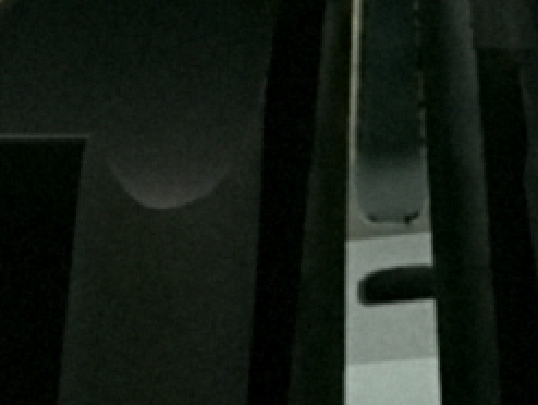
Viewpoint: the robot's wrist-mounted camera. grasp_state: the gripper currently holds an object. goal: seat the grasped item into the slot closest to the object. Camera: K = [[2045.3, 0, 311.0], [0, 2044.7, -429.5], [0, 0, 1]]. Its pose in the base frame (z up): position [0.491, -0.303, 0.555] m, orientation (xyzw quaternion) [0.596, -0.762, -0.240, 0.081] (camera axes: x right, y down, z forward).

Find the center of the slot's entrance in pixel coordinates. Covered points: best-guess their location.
[402, 284]
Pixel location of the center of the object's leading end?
[391, 222]
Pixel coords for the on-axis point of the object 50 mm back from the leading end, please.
[391, 71]
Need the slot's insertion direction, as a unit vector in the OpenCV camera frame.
[0.33, 0.55, 0.77]
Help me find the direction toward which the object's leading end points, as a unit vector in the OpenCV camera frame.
[0.03, 0.56, 0.83]
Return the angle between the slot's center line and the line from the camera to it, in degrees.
23°
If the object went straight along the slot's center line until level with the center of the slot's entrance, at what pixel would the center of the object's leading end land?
[424, 255]
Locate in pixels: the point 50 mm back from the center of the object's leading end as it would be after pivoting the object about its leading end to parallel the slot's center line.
[244, 71]
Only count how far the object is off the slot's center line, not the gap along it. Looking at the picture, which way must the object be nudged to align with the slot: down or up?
Down
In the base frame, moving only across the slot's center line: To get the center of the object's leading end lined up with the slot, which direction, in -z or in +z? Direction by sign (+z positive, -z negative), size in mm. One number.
2.9
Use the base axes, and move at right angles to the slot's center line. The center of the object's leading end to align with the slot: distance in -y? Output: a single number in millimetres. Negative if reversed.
-2.9
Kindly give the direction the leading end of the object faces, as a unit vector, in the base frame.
[-0.84, 0.29, -0.46]
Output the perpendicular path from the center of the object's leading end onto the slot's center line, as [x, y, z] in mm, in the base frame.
[-1.6, 2.9, 2.9]
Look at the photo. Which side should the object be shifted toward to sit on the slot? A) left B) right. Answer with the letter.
A
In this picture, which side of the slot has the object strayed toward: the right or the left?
It has strayed toward the right.
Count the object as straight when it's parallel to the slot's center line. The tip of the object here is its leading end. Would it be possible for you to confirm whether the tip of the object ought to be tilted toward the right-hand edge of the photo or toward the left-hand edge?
It ought to be tilted toward the right-hand edge.
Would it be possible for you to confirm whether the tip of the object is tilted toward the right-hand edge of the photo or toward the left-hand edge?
It is tilted toward the left-hand edge.
